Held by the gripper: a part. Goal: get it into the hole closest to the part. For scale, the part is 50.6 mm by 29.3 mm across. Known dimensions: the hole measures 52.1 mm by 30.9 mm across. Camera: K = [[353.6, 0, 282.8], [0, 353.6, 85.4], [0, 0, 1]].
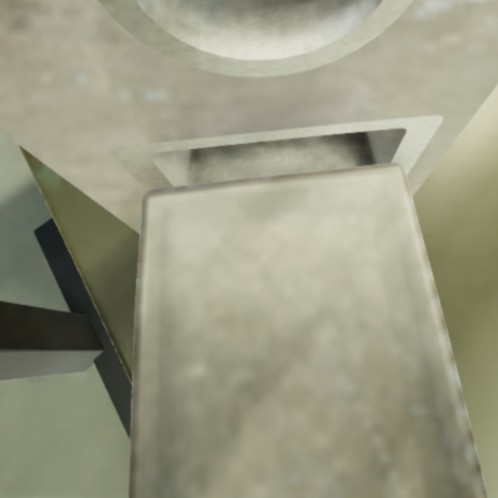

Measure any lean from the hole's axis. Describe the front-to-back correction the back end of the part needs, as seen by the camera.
Leaning toward the camera
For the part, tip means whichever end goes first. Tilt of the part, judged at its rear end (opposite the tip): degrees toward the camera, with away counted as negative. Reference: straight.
-13°
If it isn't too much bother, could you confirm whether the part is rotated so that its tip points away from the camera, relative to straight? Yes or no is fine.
No
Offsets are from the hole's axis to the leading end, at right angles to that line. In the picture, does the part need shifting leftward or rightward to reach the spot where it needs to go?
It needs shifting rightward.
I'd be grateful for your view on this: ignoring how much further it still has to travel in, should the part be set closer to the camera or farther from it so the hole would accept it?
farther
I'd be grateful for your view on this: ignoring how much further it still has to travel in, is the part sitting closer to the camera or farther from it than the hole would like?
closer
